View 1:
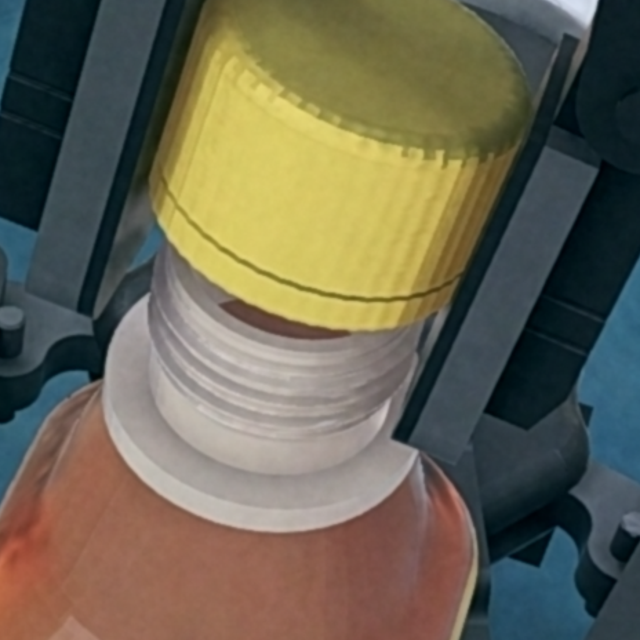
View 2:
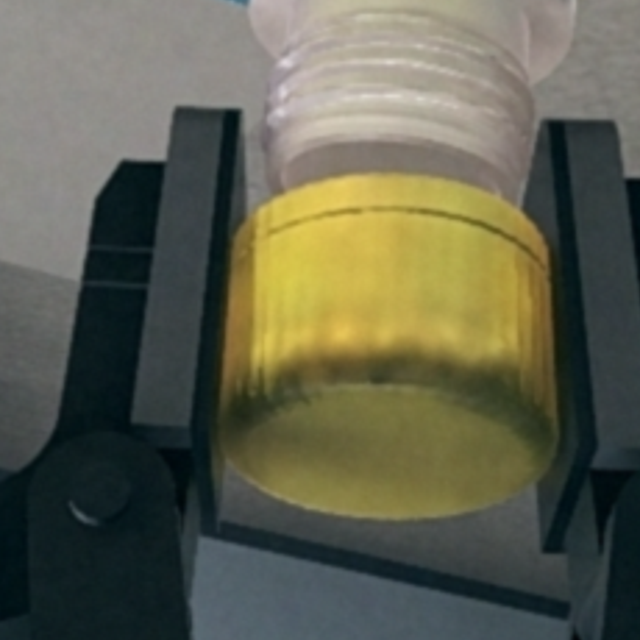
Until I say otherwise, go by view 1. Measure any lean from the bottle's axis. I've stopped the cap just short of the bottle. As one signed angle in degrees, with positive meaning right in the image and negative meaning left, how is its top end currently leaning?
6°
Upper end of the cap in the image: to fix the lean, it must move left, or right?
left
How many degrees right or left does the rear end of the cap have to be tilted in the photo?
6° left.
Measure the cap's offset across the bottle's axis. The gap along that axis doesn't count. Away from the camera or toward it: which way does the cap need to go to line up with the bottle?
away
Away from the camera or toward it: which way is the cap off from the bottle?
toward
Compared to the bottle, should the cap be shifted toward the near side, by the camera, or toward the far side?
Toward the far side, 1.8 mm.
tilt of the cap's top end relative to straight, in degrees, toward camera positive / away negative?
-8°
